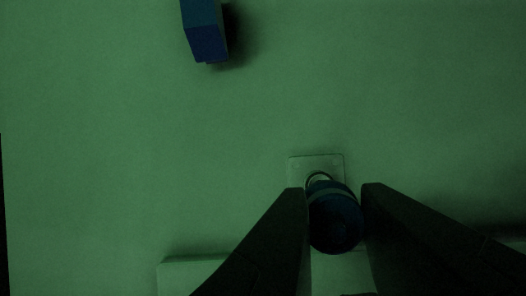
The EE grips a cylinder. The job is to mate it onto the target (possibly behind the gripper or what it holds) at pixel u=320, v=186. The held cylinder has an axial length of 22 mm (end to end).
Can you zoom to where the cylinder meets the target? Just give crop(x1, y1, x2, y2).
crop(260, 150, 360, 250)
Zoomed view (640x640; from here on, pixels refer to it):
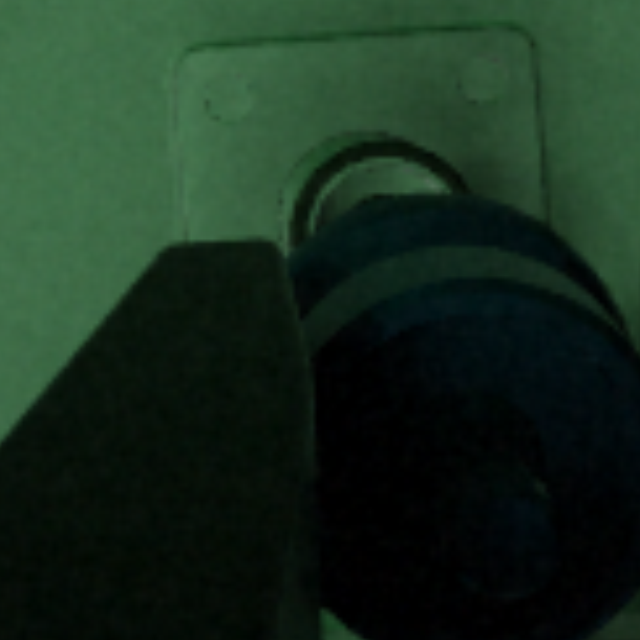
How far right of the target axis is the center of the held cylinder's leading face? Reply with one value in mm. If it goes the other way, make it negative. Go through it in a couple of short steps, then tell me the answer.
Leading end at x=431, y=376, target at x=385, y=235
Gap along the axis ≈ 18.2 mm
Pushed straight on, it lands at x=397, y=331
Its miss has a component of 11.4 px right
Scale that way ≈ 22.91 px/mm
Offset = 11.4 / 22.91 = 0.5 mm
Answer: 0.5
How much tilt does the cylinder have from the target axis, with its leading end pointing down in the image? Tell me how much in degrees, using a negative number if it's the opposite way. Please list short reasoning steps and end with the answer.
Leading end at x=431, y=376
20 mm back along its center line: x=495, y=521
If it were straight, that would be at x=483, y=445
The difference has a component of 76.4 px down in the image
At about 31.71 px/mm, that's 76.4 / 31.71 = 2.4 mm
Its back end leans asin(2.4 / 20) = 7° that way, so its leading end points up in the image
Answer: -7
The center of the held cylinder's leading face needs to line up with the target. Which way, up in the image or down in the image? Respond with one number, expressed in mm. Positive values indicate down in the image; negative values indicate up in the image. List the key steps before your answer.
Leading end at x=431, y=376, target at x=385, y=235
Gap along the axis ≈ 18.2 mm
Pushed straight on, it lands at x=397, y=331
Its miss has a component of 95.5 px down in the image
Scale that way ≈ 22.83 px/mm
Offset = 95.5 / 22.83 = 4.2 mm
Answer: -4.2
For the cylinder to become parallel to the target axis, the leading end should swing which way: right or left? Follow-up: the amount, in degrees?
1° right
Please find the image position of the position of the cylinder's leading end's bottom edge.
x=429, y=565
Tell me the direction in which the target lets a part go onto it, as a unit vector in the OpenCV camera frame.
[0.05, 0.02, 1.00]
